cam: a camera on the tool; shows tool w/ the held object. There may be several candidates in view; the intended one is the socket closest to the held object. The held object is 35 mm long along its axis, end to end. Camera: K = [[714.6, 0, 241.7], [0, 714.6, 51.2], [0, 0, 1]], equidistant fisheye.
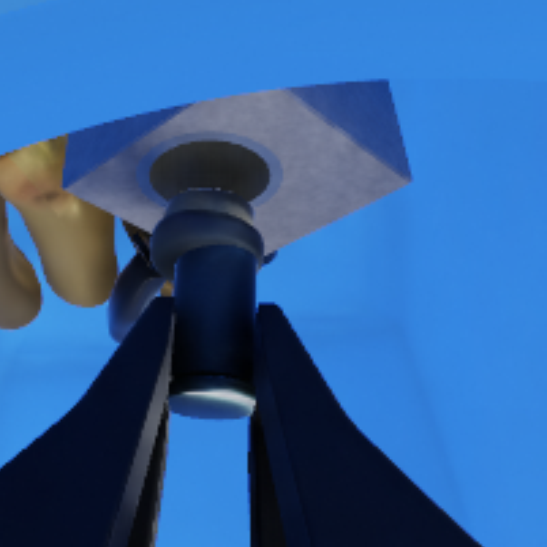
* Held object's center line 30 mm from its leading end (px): (199, 376)
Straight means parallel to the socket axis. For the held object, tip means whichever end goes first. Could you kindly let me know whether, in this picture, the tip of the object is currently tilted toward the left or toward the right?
The tip is tilted toward the right.
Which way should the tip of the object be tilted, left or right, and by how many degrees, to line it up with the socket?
Left, 5 degrees
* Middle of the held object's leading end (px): (210, 207)
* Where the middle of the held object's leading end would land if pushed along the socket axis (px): (209, 177)
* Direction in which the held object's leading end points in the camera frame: [0.03, -0.71, 0.71]
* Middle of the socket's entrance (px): (209, 178)
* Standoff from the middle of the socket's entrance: 6.2 mm
